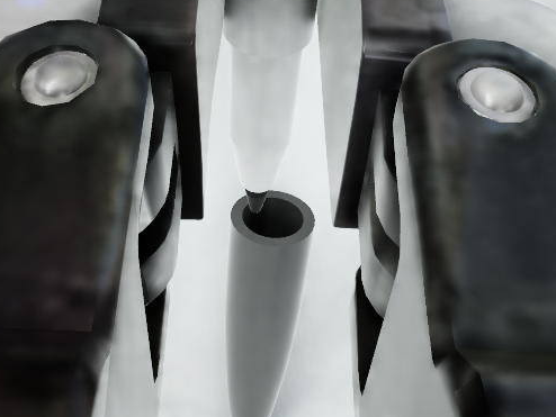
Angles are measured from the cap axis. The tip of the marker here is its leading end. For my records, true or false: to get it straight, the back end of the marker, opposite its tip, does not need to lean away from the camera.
False

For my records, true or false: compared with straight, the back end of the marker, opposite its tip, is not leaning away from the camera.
True

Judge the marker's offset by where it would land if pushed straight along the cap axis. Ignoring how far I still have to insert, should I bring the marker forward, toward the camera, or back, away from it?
I should bring it back.

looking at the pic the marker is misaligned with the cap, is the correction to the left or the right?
to the right
